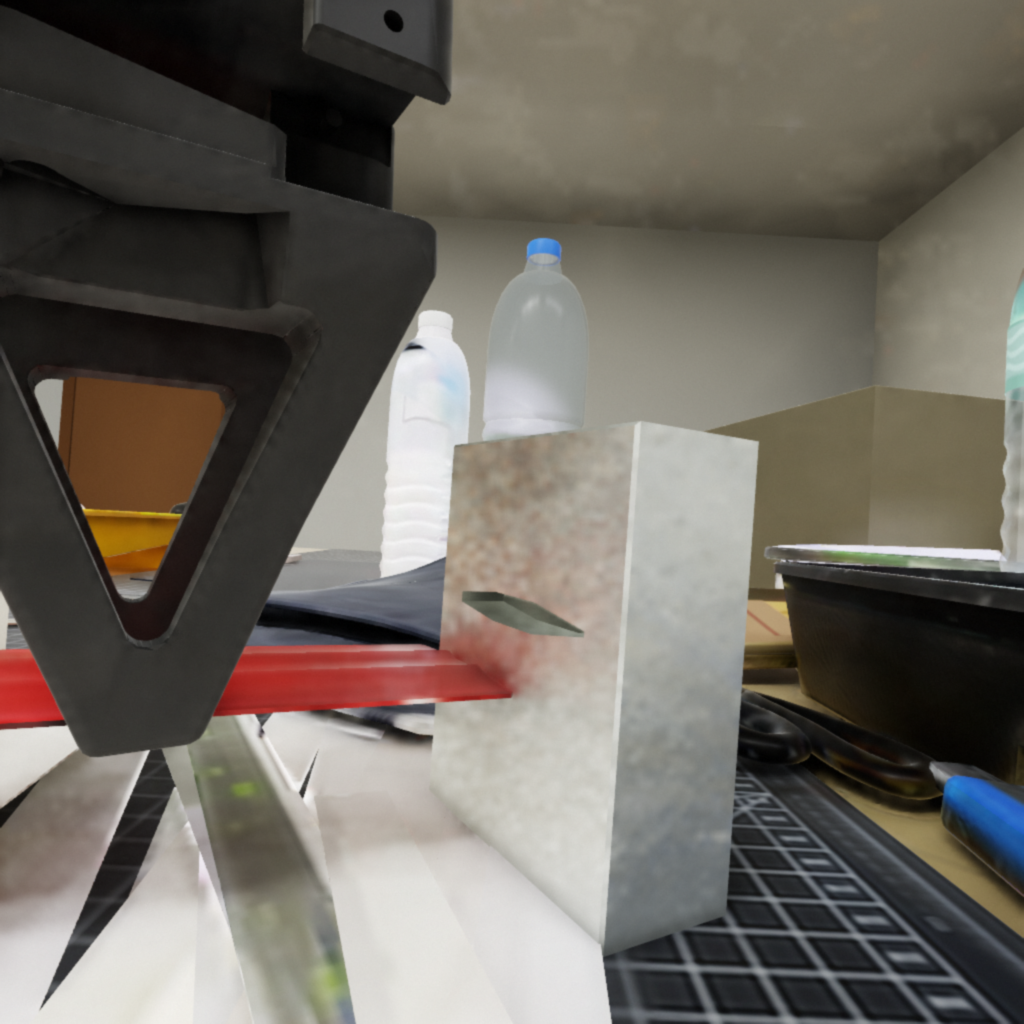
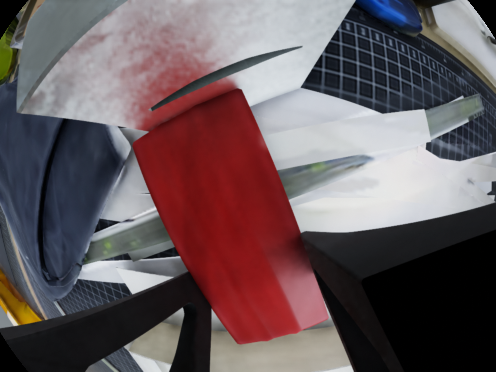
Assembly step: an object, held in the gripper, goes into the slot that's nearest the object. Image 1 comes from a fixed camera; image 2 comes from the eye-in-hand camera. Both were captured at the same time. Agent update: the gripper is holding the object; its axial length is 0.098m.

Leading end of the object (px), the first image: [463, 668]
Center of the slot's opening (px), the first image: [513, 612]
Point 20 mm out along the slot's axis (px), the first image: [415, 613]
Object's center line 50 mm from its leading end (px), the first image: [208, 677]
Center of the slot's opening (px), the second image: [224, 72]
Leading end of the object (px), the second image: [181, 115]
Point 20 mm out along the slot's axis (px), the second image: [254, 142]
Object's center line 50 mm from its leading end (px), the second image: [239, 249]
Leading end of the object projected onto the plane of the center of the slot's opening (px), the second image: [180, 114]
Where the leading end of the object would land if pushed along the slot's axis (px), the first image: [464, 668]
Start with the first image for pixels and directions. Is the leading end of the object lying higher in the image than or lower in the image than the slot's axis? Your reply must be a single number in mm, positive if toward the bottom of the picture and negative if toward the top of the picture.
11
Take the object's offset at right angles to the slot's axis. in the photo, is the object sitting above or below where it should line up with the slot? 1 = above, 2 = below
2
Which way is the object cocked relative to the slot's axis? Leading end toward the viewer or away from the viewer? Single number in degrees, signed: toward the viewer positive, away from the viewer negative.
-1
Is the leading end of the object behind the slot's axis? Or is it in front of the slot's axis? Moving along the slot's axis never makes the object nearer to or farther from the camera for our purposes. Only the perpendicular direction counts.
Behind
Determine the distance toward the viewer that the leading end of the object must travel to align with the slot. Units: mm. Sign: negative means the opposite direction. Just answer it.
21
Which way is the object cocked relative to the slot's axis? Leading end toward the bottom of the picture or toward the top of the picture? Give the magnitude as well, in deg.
Down, 1°
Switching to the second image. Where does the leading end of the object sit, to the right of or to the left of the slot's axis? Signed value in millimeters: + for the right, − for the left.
-16
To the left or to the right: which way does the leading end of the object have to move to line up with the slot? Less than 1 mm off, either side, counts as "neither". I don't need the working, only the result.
Right
